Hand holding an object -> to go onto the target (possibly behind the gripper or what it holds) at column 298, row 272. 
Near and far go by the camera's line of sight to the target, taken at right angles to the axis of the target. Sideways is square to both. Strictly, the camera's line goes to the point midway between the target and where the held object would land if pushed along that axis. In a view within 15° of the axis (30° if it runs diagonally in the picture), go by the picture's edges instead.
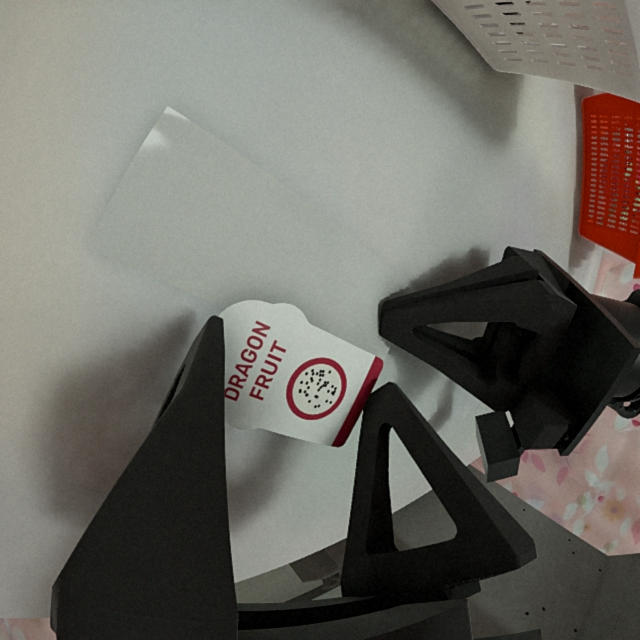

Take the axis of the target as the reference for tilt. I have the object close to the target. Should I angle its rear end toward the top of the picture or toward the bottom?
Bottom
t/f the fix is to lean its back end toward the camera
false
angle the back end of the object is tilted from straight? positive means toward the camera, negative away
+15°
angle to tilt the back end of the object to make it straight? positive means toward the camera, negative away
-15°
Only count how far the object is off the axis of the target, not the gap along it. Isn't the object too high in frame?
No
